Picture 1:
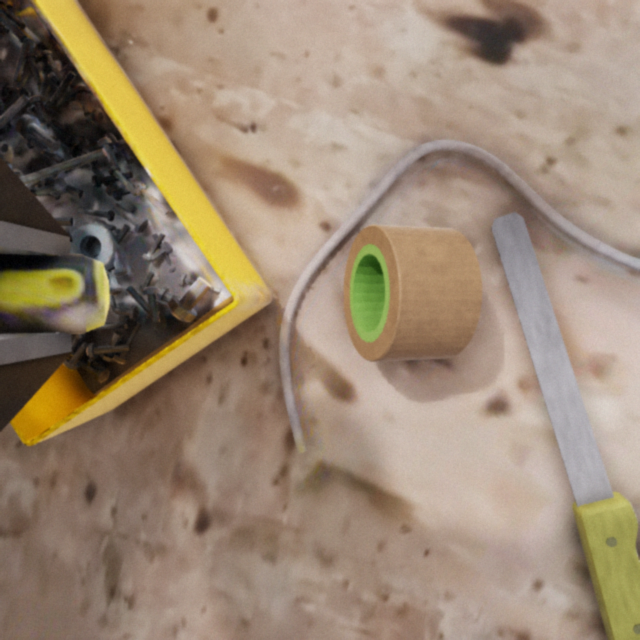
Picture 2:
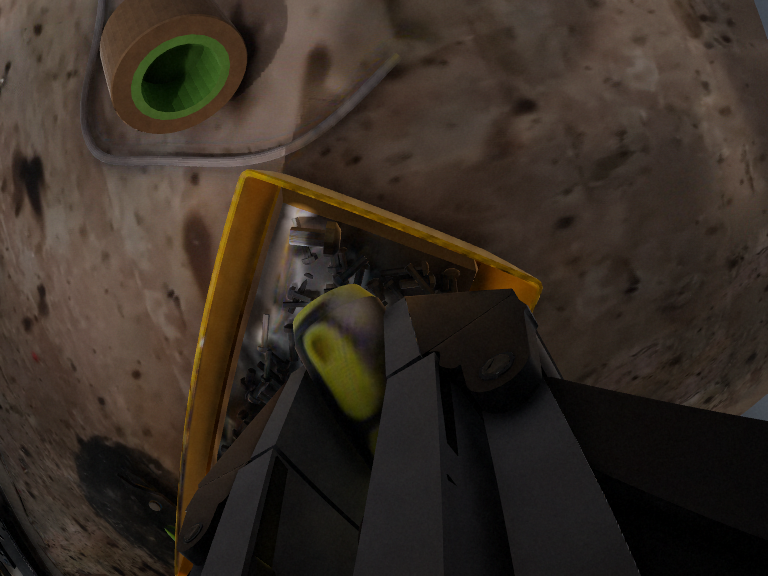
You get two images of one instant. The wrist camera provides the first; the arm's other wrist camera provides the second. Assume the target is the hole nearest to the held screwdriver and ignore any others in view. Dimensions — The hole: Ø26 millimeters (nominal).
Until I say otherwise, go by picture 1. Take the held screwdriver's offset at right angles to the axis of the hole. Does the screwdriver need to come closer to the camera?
Yes.
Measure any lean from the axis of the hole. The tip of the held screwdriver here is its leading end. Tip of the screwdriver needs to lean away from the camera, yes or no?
No
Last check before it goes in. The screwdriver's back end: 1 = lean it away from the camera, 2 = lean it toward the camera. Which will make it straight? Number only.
1
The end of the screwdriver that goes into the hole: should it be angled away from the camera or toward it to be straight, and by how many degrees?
Toward the camera, 5.5°
